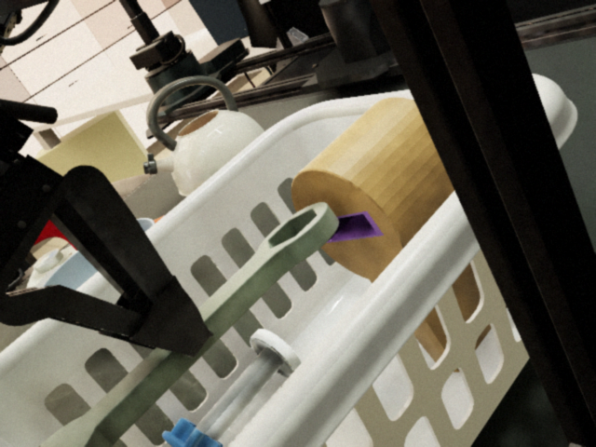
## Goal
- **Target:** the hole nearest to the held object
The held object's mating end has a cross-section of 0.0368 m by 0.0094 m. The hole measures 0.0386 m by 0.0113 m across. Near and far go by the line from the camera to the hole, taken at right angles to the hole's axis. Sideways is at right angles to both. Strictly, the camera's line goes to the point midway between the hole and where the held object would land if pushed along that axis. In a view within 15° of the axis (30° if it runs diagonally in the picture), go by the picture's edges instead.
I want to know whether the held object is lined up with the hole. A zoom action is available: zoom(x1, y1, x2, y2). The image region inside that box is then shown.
zoom(30, 77, 400, 447)
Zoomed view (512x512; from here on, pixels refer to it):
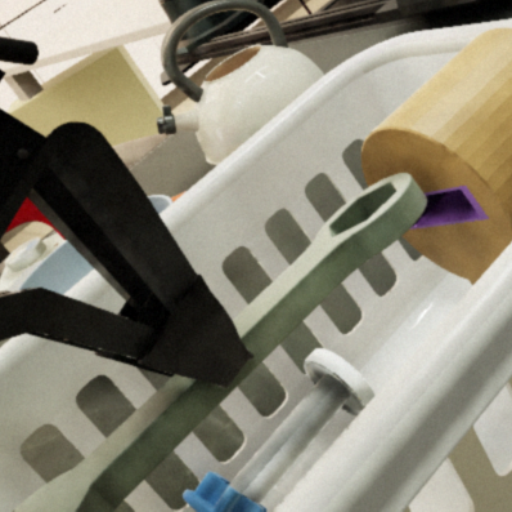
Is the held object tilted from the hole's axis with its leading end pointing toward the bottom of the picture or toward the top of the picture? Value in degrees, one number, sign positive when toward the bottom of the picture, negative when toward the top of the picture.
0
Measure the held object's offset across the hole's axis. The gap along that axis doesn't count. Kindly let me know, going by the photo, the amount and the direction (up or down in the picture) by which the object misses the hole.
Up, 12 mm
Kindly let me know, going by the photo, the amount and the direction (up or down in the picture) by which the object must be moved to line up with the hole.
Down, 12 mm
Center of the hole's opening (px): (435, 209)
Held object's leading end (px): (407, 184)
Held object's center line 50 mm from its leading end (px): (301, 286)
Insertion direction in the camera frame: [0.65, -0.62, 0.44]
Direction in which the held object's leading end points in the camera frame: [0.65, -0.62, 0.44]
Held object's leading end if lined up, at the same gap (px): (430, 214)
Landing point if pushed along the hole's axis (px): (413, 178)
